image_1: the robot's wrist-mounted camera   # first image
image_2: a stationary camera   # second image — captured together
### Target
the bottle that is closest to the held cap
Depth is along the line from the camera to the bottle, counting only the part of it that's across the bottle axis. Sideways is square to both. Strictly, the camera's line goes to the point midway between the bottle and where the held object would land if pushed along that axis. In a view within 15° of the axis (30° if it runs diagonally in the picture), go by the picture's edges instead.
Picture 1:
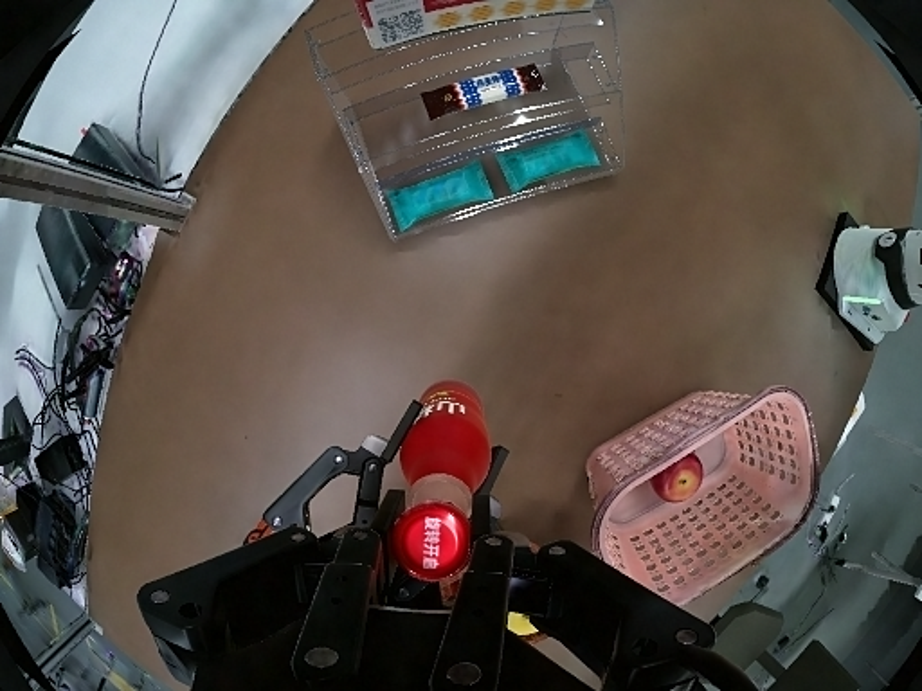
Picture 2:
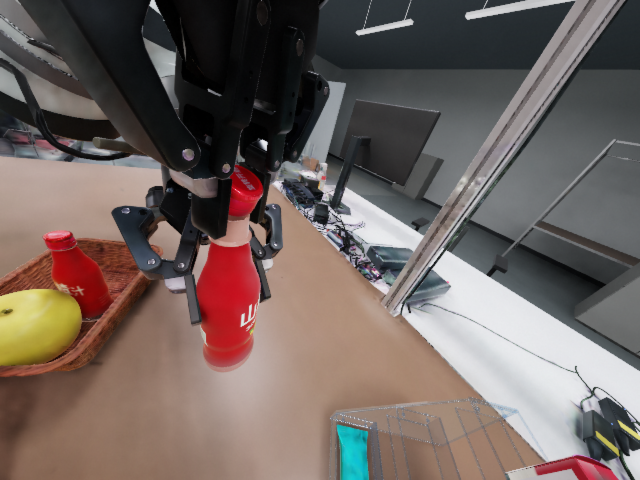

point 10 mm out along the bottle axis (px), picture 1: (435, 538)
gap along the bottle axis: 9 mm

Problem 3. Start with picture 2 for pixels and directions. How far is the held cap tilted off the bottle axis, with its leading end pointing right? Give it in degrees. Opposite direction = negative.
-18

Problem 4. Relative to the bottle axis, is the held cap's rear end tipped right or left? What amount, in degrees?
18° right
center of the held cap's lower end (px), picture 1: (435, 536)
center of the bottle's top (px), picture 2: (231, 212)
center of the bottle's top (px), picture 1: (437, 524)

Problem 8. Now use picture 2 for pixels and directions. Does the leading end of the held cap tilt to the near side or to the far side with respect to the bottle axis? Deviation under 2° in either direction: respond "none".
far side
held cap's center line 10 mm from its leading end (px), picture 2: (237, 189)
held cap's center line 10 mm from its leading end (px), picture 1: (433, 539)
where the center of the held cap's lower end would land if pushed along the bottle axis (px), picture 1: (437, 524)
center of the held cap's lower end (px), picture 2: (231, 200)
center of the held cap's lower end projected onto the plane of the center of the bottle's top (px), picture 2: (231, 212)
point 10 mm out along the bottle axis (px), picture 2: (231, 198)
